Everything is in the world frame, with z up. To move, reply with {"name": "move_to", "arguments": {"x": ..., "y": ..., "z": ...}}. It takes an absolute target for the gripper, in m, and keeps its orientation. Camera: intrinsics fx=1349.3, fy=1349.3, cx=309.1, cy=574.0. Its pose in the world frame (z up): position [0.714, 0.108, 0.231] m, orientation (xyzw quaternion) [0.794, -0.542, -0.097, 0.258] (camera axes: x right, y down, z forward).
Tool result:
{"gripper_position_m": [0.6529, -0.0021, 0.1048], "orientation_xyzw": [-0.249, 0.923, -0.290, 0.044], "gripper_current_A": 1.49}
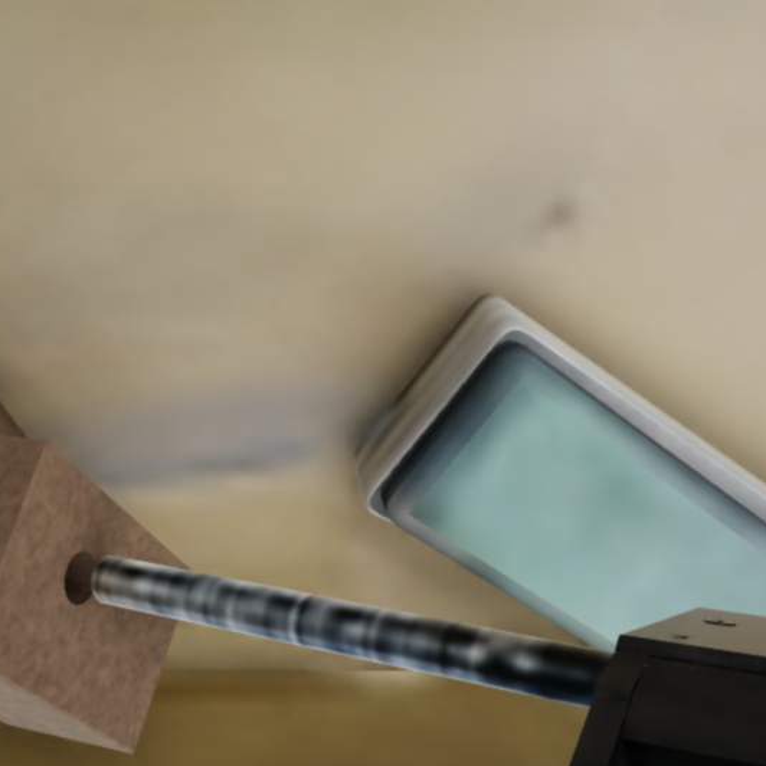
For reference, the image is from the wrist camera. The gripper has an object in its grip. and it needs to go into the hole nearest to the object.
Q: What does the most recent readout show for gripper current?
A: 1.49 A
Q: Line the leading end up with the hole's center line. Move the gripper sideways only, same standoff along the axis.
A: {"name": "move_to", "arguments": {"x": 0.6529, "y": -0.0011, "z": 0.1061}}
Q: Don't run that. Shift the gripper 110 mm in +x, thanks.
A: {"name": "move_to", "arguments": {"x": 0.7629, "y": -0.0021, "z": 0.1048}}
